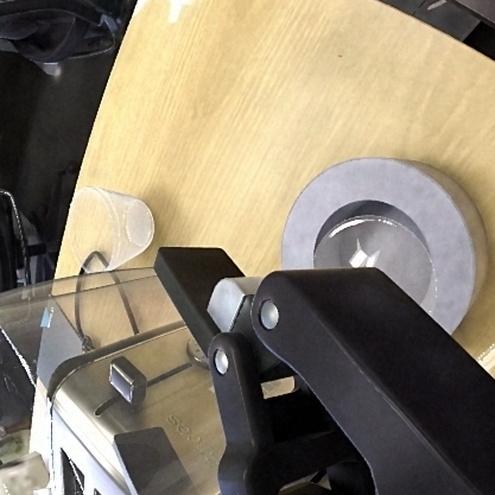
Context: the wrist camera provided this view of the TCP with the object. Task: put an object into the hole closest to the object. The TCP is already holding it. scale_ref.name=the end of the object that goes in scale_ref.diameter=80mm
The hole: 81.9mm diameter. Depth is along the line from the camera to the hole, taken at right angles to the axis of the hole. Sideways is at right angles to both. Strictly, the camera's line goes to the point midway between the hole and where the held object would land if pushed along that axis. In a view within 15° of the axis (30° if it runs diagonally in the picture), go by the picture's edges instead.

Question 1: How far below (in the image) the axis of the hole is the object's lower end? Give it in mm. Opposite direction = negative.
11.0

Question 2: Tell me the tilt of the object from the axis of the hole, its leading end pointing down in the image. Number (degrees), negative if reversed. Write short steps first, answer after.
Leading end at x=371, y=284
50 mm back along its center line: x=329, y=306
If it were straight, that would be at x=331, y=307
The difference has a component of 1.2 px up in the image
At about 2.06 px/mm, that's 1.2 / 2.06 = 0.6 mm
Its rear end leans asin(0.6 / 50) = 1° that way, so its leading end points down in the image
So: 1

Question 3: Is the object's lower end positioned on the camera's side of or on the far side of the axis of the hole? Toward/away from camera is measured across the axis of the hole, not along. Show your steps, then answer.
Leading end at x=371, y=284, hole at x=369, y=264
Gap along the axis ≈ 23.5 mm
Pushed straight in, it lands at x=385, y=276
Its miss has a component of 9.6 px towards the camera
Scale that way ≈ 1.44 px/mm
Offset = 9.6 / 1.44 = 6.7 mm
So: camera's side

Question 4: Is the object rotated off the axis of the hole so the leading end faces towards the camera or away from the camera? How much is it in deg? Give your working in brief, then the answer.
Leading end at x=371, y=284
50 mm back along its center line: x=329, y=306
If it were straight, that would be at x=331, y=307
The difference has a component of 1.4 px away from the camera
At about 1.75 px/mm, that's 1.4 / 1.75 = 0.8 mm
Its rear end leans asin(0.8 / 50) = 1° that way, so its leading end points towards the camera
So: 1° towards

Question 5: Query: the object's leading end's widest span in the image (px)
137

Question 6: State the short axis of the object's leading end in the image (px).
122

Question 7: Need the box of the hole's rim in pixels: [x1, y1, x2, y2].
[313, 200, 431, 327]

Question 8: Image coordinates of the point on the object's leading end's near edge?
x=429, y=254

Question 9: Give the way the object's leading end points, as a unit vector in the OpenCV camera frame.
[0.59, -0.13, 0.79]

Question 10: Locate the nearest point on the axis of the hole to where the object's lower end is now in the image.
x=353, y=272
